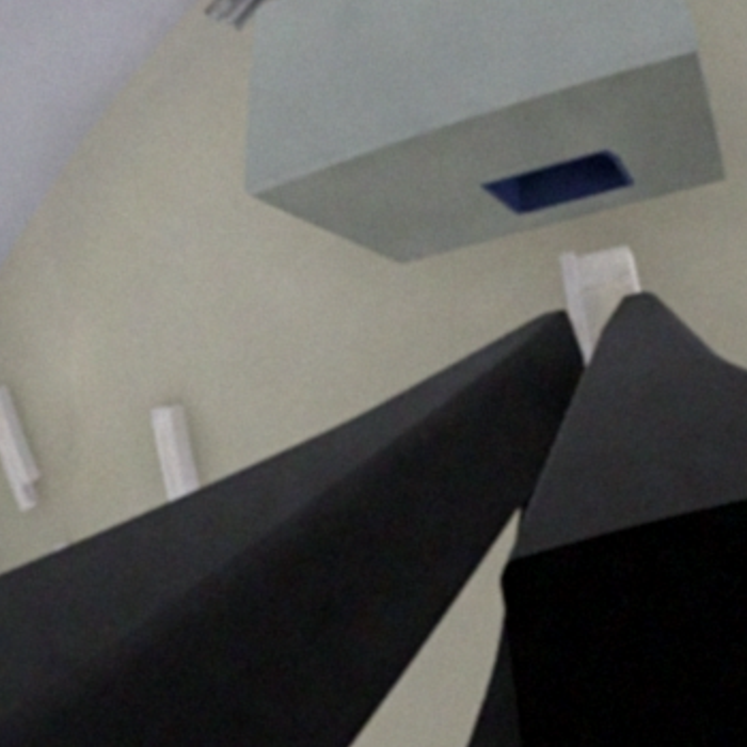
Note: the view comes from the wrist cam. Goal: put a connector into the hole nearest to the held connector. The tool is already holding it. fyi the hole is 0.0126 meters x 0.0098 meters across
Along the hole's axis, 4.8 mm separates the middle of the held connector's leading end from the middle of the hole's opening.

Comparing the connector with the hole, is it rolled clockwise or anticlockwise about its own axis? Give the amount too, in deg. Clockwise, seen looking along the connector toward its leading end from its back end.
3° clockwise
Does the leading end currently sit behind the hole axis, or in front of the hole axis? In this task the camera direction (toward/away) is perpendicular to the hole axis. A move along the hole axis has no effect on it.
behind
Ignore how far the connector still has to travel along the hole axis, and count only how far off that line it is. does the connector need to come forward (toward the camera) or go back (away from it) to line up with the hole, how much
forward, 9.9 mm
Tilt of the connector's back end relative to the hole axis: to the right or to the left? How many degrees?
0°
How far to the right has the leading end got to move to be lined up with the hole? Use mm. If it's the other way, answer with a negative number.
-2.4
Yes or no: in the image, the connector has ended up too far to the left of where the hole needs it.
No
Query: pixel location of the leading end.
(596, 251)
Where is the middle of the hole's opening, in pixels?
(561, 184)
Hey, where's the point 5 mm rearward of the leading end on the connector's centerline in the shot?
(604, 293)
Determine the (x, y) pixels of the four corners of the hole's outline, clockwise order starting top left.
(486, 185), (608, 150), (629, 184), (521, 213)
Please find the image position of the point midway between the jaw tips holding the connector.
(612, 354)
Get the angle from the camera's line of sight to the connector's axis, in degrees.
72
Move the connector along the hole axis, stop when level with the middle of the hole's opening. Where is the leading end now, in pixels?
(588, 213)
